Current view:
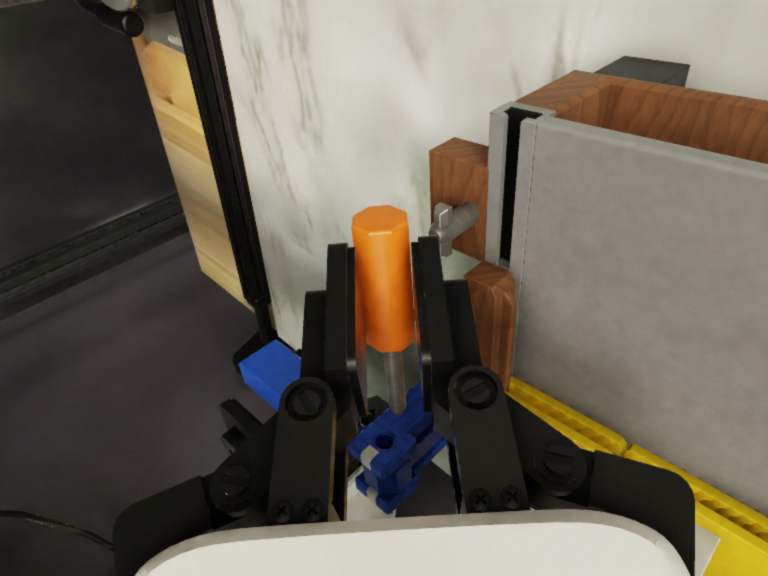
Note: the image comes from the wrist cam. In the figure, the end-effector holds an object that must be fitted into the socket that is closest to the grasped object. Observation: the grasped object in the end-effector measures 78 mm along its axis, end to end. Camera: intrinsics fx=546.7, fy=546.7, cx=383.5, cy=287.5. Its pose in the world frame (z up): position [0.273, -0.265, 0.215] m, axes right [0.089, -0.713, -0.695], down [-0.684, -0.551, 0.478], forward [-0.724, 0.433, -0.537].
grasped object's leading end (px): [398, 412]
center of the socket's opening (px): [383, 440]
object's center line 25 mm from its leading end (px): [393, 361]
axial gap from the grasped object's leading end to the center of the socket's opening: 0.0165 m
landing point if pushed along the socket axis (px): [400, 441]

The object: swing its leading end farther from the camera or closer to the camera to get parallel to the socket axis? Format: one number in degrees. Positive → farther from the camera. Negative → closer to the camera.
+1

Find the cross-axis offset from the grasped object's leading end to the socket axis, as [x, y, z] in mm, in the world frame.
[-1.2, 5.1, 3.5]

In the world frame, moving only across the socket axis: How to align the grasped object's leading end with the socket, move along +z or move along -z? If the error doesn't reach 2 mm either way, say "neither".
+z

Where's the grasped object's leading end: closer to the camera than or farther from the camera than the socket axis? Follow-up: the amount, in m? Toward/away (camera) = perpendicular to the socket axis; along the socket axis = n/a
0.0016 m closer

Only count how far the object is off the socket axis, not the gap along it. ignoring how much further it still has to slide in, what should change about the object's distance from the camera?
make it farther

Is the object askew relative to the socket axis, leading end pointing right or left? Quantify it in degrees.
1 degree right

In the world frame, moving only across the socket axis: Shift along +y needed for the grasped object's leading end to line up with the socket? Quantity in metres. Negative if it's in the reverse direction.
+0.0051
